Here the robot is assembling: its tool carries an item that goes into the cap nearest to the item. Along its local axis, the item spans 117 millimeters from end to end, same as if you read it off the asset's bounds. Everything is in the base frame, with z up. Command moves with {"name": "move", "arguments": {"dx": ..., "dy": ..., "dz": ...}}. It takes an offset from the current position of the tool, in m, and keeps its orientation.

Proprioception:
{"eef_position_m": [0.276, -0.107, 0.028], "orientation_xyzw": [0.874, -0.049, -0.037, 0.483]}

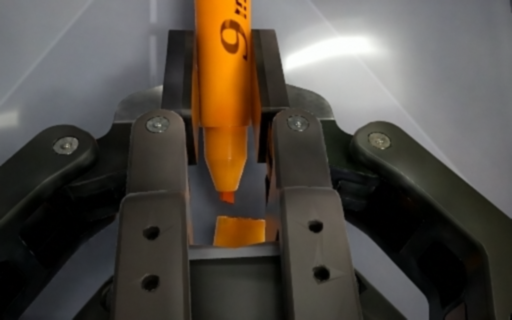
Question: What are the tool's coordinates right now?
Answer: [0.276, -0.107, 0.028]
